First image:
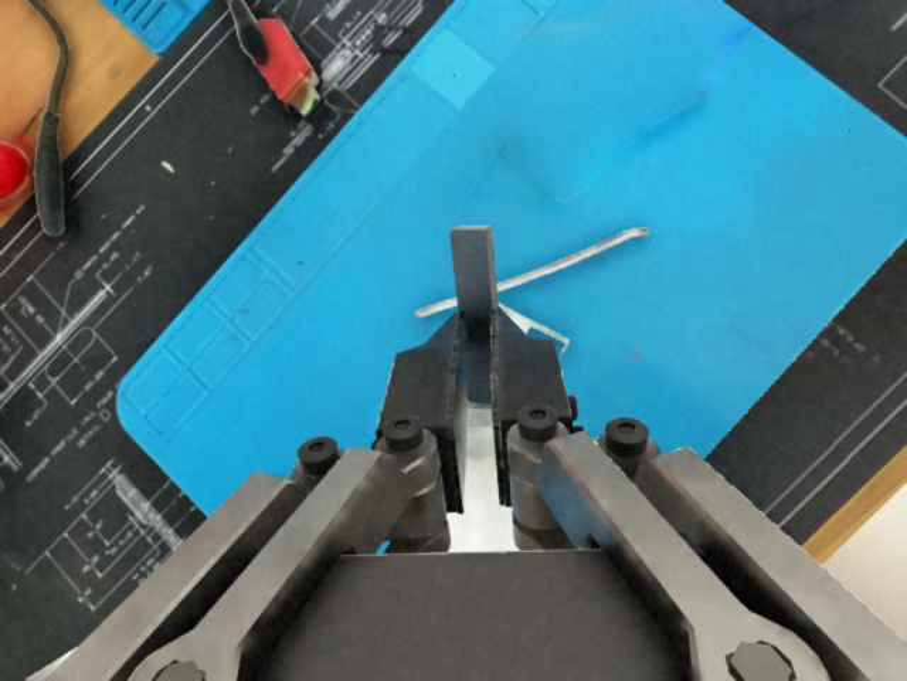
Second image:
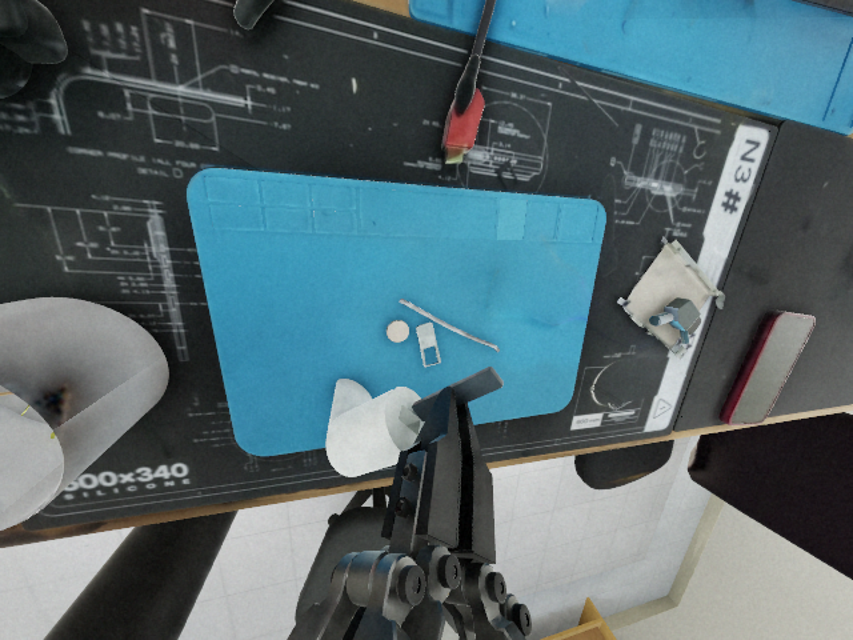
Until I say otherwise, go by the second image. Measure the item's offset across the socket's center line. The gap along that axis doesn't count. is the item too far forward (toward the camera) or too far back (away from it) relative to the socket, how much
too far back, 5.1 mm
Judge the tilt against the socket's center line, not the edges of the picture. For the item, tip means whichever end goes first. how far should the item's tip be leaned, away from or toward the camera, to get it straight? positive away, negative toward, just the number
-3°
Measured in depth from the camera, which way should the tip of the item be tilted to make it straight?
Toward the camera
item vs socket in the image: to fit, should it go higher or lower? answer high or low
low
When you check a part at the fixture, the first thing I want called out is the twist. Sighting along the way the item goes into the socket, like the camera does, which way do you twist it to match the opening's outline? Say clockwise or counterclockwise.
counterclockwise
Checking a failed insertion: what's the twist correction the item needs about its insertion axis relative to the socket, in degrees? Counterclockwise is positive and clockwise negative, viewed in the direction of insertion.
19°
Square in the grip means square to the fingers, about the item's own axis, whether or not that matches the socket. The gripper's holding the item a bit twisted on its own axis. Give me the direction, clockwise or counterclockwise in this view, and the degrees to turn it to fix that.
Counterclockwise, 23°
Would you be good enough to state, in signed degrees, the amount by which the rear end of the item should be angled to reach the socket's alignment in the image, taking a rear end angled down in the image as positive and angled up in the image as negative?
+2°
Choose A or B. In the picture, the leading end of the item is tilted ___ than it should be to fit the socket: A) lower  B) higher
A
